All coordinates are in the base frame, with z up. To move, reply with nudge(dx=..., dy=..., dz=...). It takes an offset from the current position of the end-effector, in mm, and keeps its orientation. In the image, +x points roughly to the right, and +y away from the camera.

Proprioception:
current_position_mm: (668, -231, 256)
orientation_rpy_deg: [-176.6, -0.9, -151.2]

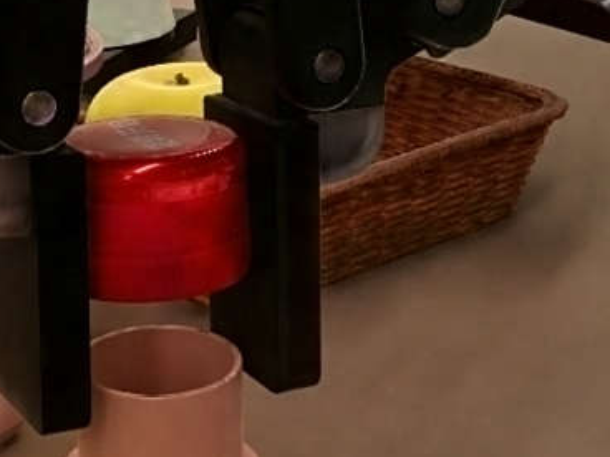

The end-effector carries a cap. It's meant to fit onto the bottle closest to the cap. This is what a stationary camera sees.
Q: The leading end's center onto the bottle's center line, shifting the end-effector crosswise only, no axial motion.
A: nudge(dx=1, dy=-2, dz=0)
